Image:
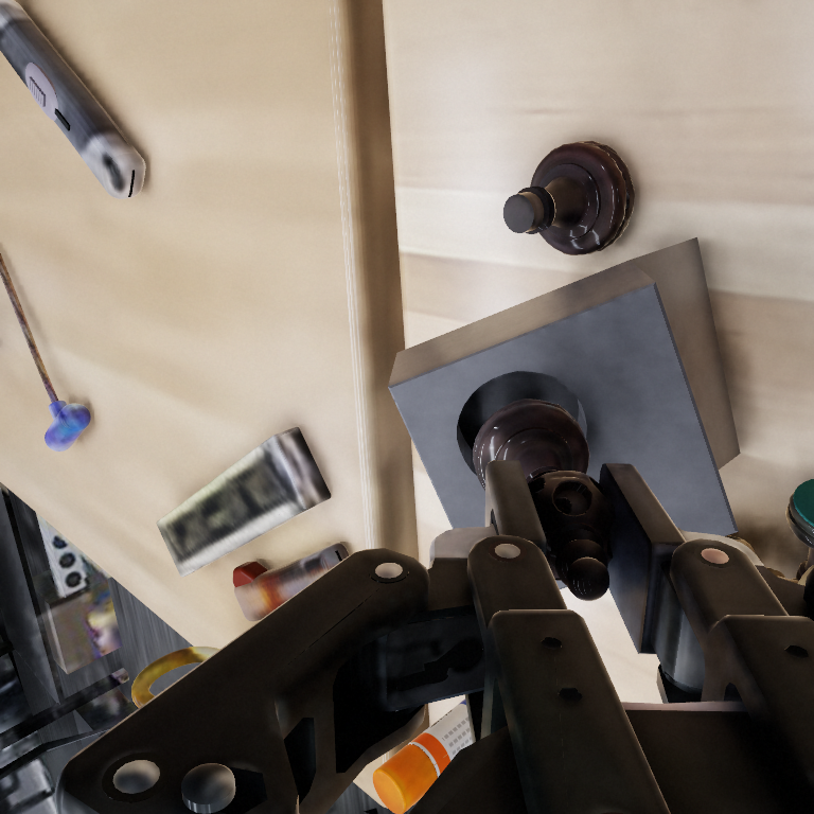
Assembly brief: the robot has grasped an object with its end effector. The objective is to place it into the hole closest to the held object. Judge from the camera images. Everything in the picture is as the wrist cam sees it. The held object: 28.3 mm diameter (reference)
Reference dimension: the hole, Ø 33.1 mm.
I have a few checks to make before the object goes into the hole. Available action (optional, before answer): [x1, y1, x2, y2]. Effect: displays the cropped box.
[330, 260, 710, 640]
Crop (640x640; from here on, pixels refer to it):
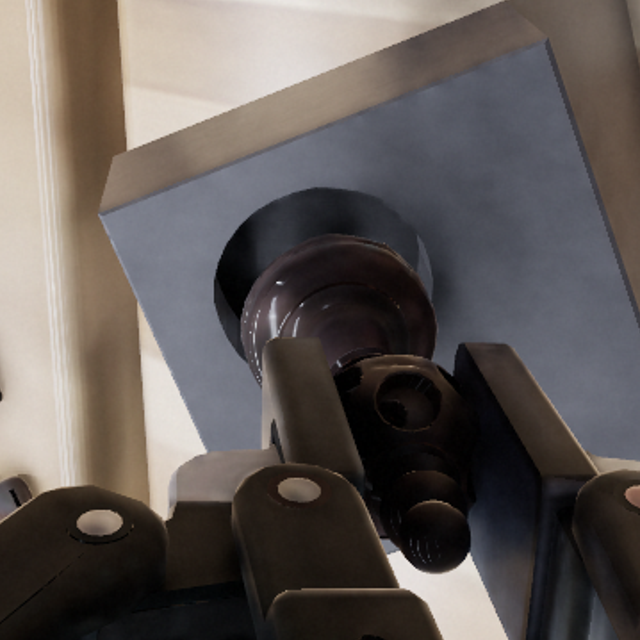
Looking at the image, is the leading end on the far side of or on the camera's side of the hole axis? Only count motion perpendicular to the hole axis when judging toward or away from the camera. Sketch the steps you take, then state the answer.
Leading end at (333, 322), hole at (322, 291)
Gap along the axis ≈ 4.6 mm
Pushed straight in, it lands at (331, 310)
Its miss has a component of 20.7 px away from the camera
Scale that way ≈ 6.04 px/mm
Offset = 20.7 / 6.04 = 3.4 mm
Final answer: Far side
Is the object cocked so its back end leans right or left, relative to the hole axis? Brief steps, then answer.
Leading end at (333, 322)
50 mm back along its center line: (409, 467)
If it were straight, that would be at (368, 490)
The difference has a component of 45.1 px right
At about 8.79 px/mm, that's 45.1 / 8.79 = 5.1 mm
Its back end leans asin(5.1 / 50) = 6° that way, so its leading end points left
Final answer: Right
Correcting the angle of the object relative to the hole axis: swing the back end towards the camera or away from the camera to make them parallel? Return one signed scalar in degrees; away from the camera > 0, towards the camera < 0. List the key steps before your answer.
If it were straight, the object would be seen about 23° from end-on
It's seen about 22° from end-on
Its back end leans 23 - 22 = 1° towards the camera, so its leading end points away from the camera
Final answer: 1
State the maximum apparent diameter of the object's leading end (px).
188
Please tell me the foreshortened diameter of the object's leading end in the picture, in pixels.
173
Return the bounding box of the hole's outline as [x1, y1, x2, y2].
[213, 187, 432, 390]
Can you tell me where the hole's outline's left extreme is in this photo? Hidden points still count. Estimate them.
(214, 311)
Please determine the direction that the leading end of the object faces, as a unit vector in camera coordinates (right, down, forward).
[-0.03, -0.28, 0.96]
